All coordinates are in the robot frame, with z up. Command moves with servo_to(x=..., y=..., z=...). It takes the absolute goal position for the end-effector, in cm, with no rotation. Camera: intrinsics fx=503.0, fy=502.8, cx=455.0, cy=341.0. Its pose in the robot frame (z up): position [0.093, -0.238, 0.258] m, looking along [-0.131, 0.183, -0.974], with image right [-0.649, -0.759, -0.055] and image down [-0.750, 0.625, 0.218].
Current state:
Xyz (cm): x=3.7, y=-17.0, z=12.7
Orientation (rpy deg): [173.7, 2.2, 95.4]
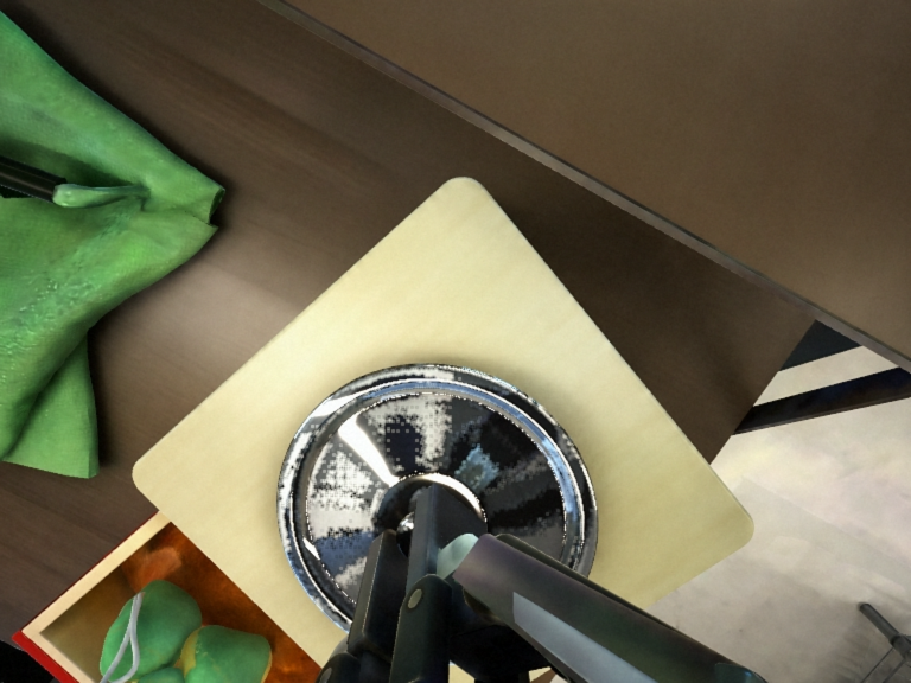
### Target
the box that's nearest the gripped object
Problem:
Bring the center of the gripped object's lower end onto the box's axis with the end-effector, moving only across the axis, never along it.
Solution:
servo_to(x=3.7, y=-17.0, z=12.7)
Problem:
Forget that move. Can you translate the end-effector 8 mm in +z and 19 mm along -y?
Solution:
servo_to(x=3.7, y=-18.9, z=13.5)
